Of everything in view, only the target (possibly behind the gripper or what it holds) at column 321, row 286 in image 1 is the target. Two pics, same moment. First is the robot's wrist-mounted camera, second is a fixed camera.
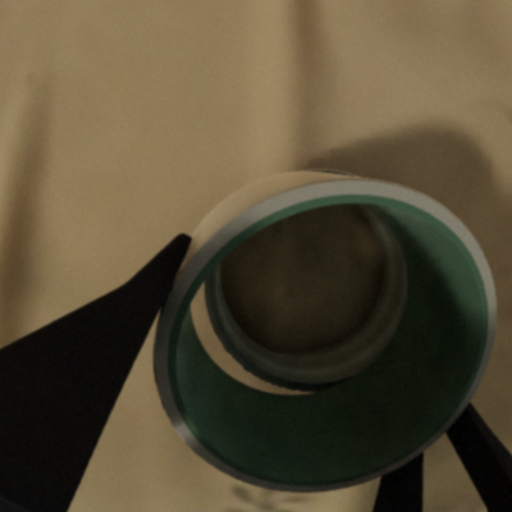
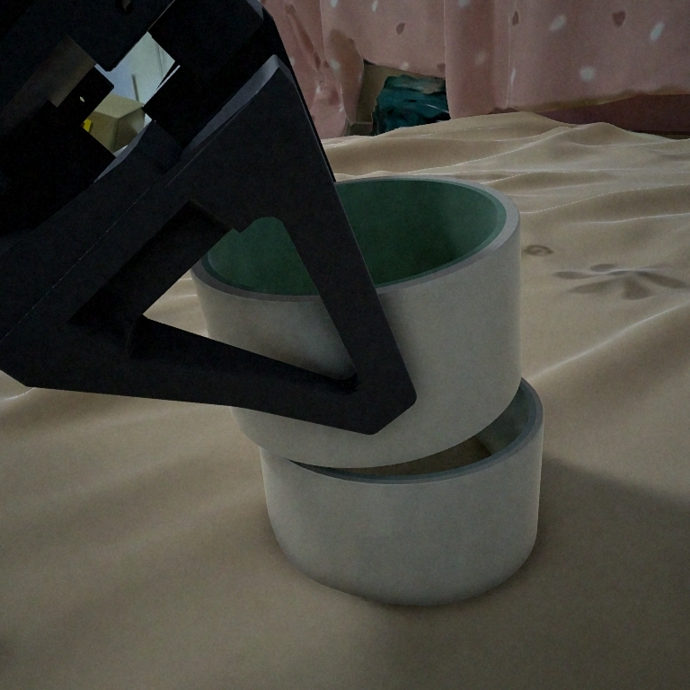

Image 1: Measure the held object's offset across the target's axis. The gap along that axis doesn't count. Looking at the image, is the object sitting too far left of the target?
Yes

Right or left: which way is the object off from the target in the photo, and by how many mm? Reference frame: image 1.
Left, 7.5 mm

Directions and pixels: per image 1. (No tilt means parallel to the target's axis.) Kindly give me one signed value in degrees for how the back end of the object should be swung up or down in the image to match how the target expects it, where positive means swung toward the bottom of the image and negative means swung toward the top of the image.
-8°

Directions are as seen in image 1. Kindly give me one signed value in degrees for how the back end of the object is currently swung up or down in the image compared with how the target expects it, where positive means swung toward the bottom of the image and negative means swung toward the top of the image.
+8°

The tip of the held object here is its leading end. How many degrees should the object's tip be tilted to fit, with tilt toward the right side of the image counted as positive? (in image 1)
3°

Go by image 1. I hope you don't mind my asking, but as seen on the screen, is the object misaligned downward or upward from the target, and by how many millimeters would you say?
Downward, 3.2 mm
